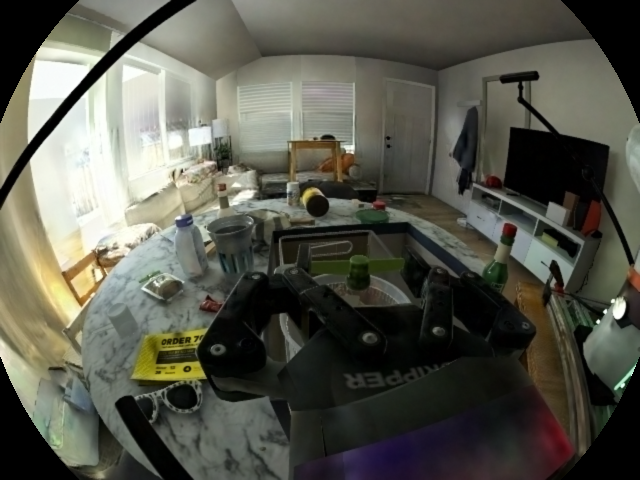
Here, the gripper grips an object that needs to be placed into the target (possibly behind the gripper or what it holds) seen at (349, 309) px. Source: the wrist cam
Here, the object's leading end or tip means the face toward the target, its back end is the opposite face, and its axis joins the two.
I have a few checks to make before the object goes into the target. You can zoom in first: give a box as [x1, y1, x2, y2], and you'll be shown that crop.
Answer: [240, 220, 470, 450]
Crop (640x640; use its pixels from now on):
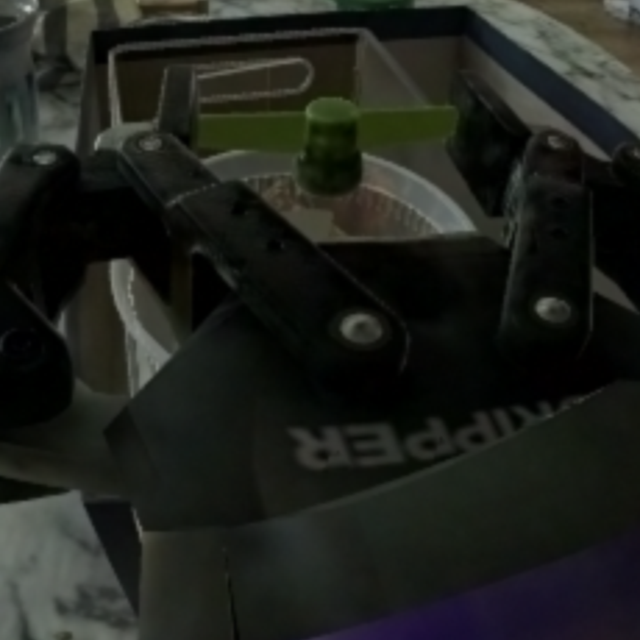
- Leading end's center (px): (326, 181)
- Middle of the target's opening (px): (303, 248)
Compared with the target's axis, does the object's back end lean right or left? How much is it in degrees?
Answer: 0°
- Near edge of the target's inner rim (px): (284, 398)
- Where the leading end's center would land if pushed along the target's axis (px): (316, 277)
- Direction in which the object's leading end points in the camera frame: [0.01, 0.90, 0.44]
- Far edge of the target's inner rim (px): (314, 148)
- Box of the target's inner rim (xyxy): [121, 147, 481, 399]
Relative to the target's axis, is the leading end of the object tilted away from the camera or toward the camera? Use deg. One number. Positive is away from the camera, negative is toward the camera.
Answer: 1
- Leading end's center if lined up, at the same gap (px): (311, 154)
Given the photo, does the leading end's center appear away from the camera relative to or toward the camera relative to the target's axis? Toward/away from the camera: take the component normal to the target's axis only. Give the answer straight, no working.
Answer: Toward
